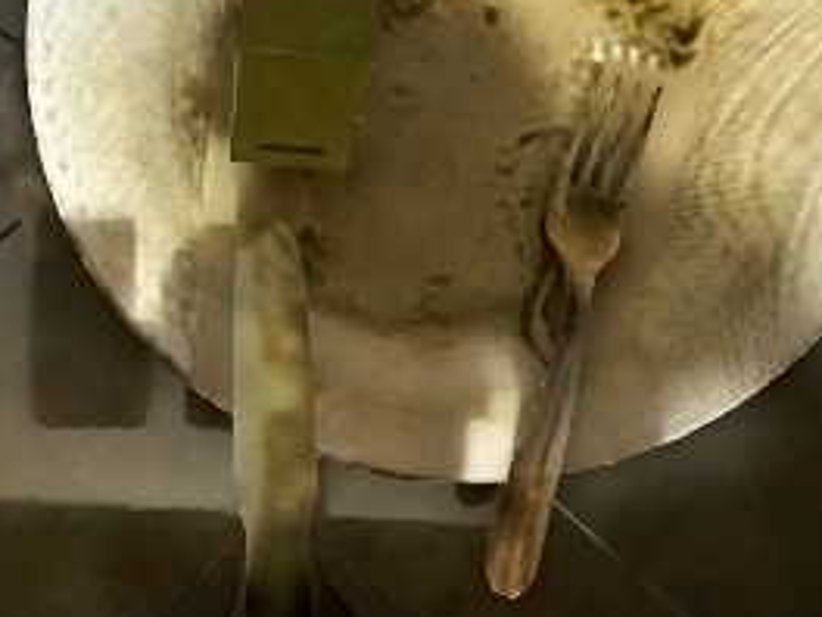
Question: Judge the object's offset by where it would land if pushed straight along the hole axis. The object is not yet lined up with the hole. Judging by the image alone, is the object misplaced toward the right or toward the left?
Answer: Toward the left
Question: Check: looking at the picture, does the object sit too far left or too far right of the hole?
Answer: Too far left
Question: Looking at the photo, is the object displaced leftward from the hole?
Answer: Yes
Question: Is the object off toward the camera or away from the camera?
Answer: away from the camera
